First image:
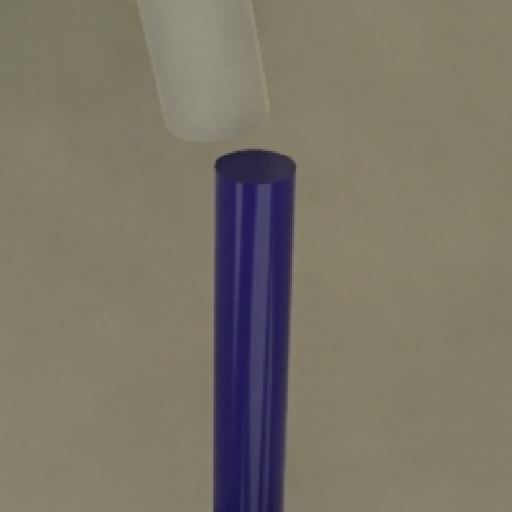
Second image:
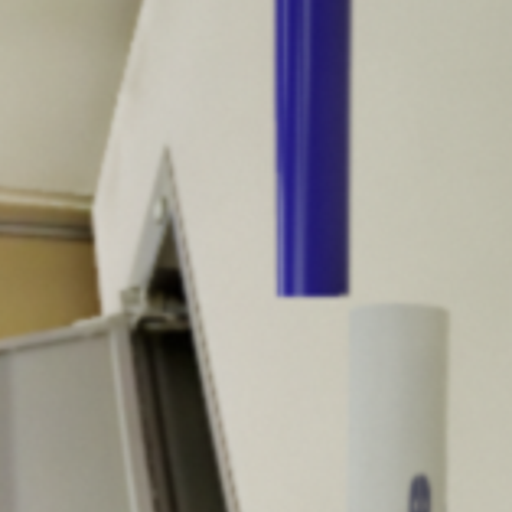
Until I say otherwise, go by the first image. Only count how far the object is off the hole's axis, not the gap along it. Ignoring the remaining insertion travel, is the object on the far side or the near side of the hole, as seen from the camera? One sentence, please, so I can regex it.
It is on the near side.
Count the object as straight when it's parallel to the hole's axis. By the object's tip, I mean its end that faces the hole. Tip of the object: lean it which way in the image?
Left
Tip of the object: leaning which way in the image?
Right
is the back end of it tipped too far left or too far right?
left
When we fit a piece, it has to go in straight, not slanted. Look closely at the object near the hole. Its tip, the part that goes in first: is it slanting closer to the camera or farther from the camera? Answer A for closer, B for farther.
B
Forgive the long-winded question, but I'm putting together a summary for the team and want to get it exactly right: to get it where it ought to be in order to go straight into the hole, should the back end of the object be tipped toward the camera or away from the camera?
Away
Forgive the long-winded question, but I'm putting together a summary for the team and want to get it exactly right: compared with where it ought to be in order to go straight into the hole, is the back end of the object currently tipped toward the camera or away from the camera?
Toward
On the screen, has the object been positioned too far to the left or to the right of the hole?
It has been positioned too far to the right.
